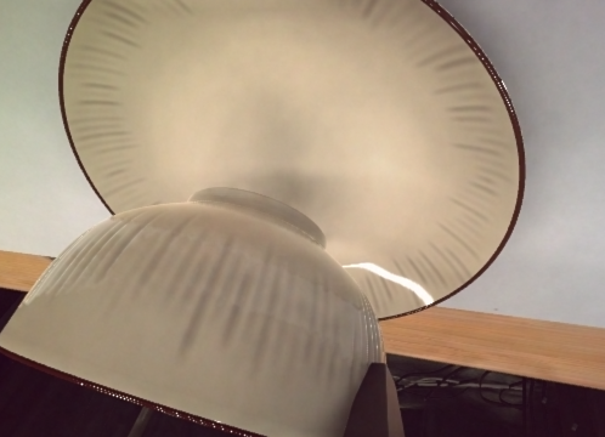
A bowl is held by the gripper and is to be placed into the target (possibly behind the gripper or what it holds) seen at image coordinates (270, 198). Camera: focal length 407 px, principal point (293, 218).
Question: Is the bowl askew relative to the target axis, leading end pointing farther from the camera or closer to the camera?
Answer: Closer
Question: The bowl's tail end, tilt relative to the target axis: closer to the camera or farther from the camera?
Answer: Farther
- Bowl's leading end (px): (258, 224)
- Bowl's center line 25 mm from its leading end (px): (236, 285)
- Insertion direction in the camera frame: [0.26, -0.69, 0.67]
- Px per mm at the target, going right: 2.5
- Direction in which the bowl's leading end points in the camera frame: [0.27, -0.87, 0.40]
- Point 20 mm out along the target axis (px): (254, 234)
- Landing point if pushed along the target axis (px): (269, 200)
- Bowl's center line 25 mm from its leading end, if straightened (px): (234, 275)
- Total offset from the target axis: 1.3 mm
